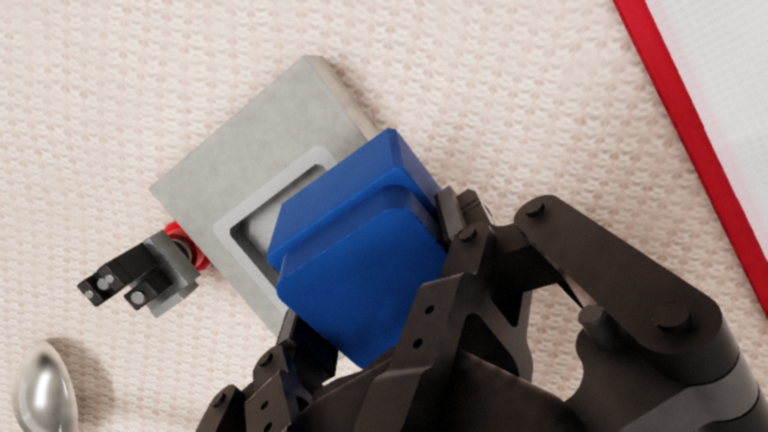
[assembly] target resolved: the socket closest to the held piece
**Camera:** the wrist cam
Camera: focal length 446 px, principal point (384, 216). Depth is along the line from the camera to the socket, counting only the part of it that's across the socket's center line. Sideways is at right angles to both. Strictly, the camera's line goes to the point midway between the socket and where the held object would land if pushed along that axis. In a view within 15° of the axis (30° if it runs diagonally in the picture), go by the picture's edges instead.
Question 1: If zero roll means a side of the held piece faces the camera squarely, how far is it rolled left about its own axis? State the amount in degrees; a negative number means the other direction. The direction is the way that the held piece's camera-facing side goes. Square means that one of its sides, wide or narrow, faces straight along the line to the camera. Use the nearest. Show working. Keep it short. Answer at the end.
Across its leading end, its midline runs from (325, 252) to (435, 180)
Square to the camera, that would run from (309, 222) to (446, 213)
So it's rolled about 33° left
Answer: 33
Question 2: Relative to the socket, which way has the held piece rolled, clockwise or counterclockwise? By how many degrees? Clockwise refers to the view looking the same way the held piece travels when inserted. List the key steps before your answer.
Across its leading end, its midline runs from (325, 252) to (435, 180)
Matched to the socket, that would run from (326, 253) to (434, 179)
So it's rolled about 1° clockwise
Answer: 1° clockwise
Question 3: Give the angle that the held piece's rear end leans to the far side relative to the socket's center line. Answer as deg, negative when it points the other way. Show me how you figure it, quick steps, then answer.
Leading end at (377, 217)
50 mm back along its center line: (383, 294)
If it were straight, that would be at (356, 265)
The difference has a component of 13.7 px to the far side
At about 2.72 px/mm, that's 13.7 / 2.72 = 5.0 mm
Its rear end leans asin(5.0 / 50) = 6° that way, so its leading end points to the near side
Answer: 6
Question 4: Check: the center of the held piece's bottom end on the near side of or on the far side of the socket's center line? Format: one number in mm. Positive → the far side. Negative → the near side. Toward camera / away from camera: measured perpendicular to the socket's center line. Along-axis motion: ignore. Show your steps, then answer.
Leading end at (377, 217), socket at (312, 248)
Gap along the axis ≈ 16.6 mm
Pushed straight in, it lands at (382, 206)
Its miss has a component of 72.6 px to the near side
Scale that way ≈ 1.92 px/mm
Offset = 72.6 / 1.92 = 37.8 mm
Answer: -37.8
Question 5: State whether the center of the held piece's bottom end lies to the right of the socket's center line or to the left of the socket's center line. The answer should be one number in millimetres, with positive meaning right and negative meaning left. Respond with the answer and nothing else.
18.4
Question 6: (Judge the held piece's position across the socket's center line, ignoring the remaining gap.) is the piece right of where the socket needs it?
yes
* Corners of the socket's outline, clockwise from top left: (226, 231), (319, 160), (399, 266), (305, 325)
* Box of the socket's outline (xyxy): [226, 160, 399, 325]
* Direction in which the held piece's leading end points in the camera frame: [-0.05, -0.51, 0.86]
